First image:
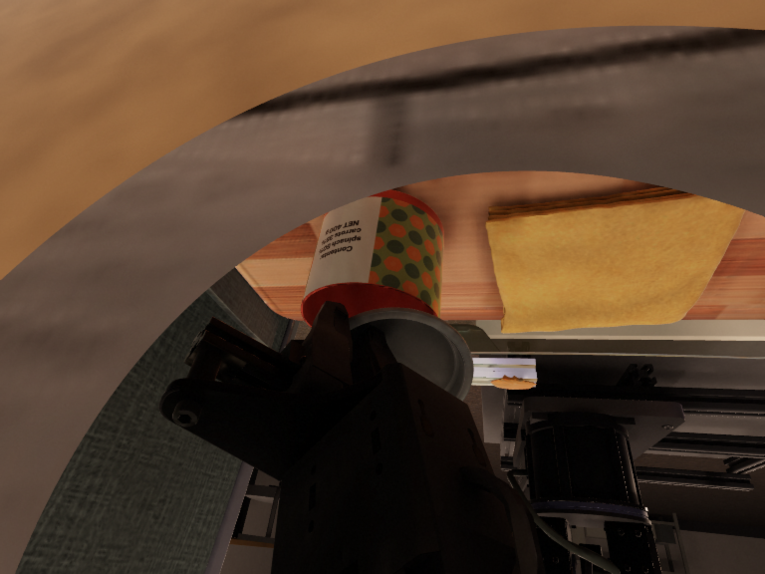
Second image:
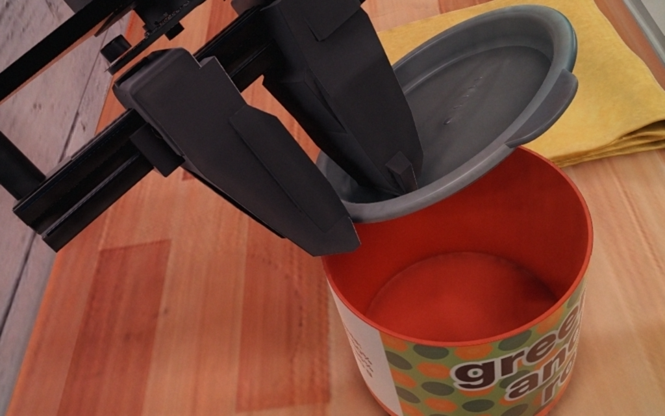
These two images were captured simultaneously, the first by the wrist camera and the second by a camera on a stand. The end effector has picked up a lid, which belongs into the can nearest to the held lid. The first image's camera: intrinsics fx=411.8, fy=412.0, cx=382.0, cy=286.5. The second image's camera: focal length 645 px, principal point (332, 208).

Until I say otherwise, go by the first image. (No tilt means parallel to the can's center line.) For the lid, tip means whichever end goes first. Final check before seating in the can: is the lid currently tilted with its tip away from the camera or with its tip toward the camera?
It is tilted with its tip 28° away from the camera.

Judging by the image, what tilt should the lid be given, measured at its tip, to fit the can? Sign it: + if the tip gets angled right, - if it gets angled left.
5°

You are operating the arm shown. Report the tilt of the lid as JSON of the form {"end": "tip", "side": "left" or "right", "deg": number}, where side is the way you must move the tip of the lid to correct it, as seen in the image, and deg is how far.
{"end": "tip", "side": "right", "deg": 5}

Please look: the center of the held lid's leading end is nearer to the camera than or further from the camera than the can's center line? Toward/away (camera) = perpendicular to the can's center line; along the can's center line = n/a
nearer

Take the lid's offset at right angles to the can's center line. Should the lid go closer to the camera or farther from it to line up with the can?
Farther
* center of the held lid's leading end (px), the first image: (392, 366)
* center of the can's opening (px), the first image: (369, 321)
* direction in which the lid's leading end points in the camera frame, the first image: [0.00, -0.50, 0.87]
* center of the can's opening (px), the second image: (450, 226)
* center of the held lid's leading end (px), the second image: (444, 126)
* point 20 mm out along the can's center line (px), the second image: (444, 168)
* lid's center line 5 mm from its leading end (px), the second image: (432, 110)
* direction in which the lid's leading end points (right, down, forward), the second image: [0.60, 0.66, 0.46]
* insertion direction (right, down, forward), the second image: [0.20, 0.65, 0.73]
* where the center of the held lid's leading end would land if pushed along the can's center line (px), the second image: (450, 186)
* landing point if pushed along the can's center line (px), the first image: (397, 323)

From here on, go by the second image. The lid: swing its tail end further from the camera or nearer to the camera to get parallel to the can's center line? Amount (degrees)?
nearer, 11 degrees

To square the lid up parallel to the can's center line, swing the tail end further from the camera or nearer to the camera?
nearer
